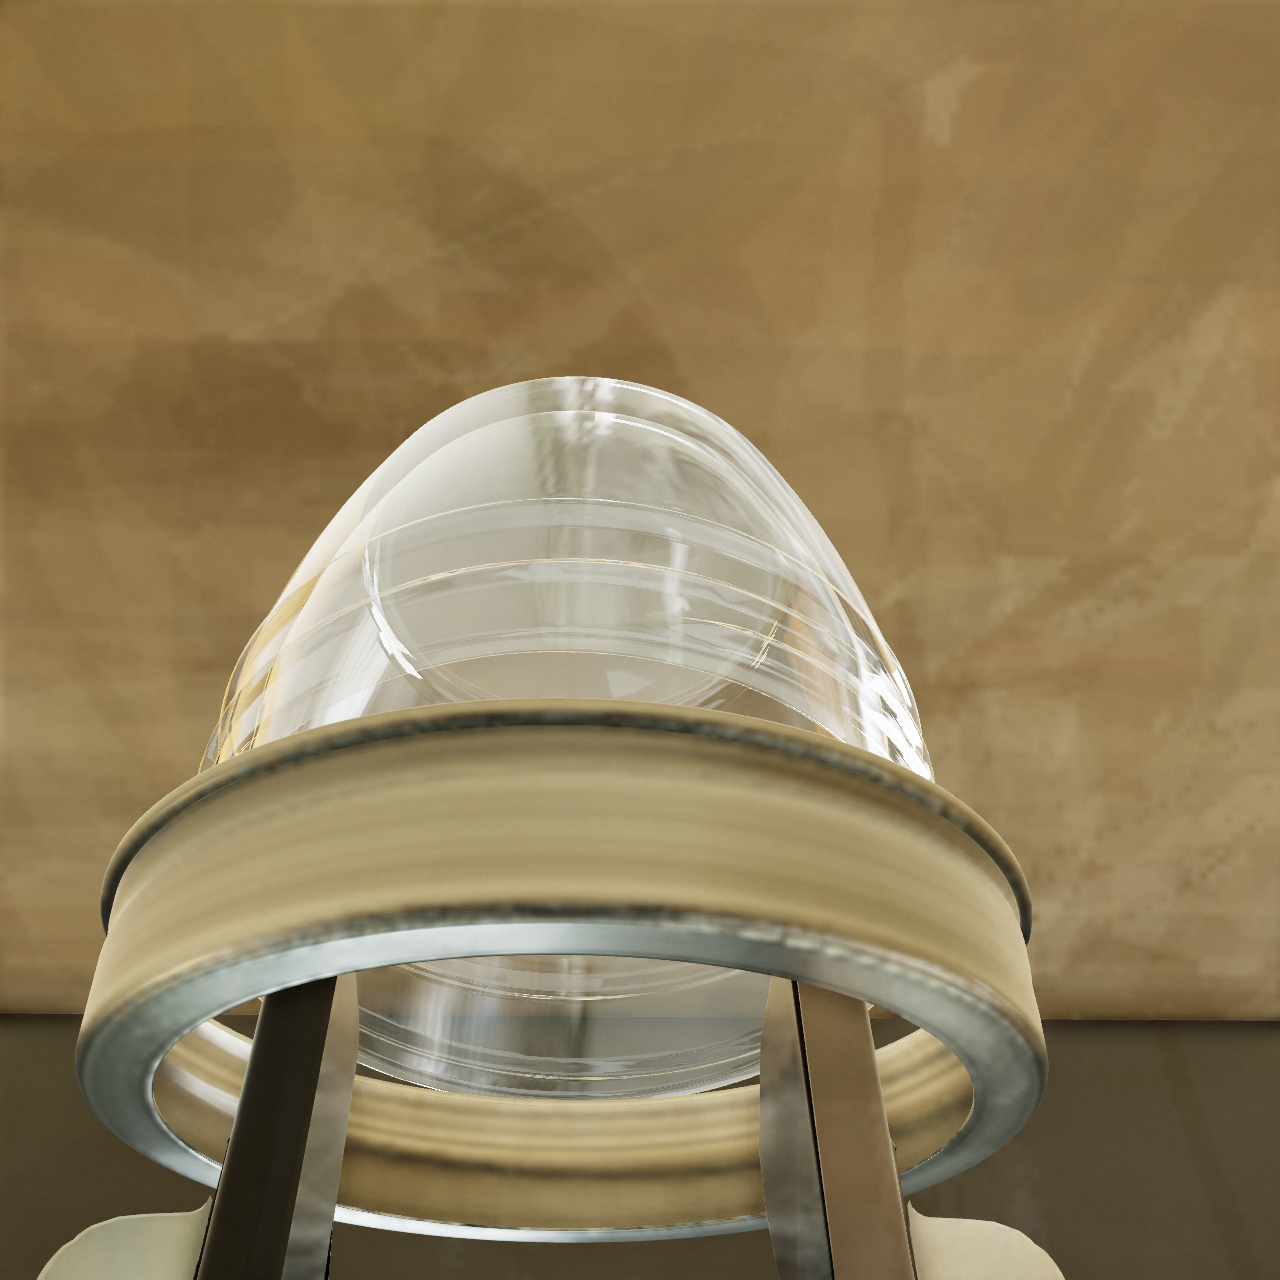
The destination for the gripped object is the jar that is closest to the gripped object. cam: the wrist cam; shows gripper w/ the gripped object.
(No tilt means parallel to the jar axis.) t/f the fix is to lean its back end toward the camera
true
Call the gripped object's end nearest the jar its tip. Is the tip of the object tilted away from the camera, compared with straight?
No
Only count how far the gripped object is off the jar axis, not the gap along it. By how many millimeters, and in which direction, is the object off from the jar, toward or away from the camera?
11.5 mm toward the camera
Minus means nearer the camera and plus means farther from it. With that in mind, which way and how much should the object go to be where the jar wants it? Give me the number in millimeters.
+11.5 mm
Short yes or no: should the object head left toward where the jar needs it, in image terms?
Yes
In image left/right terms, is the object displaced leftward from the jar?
No
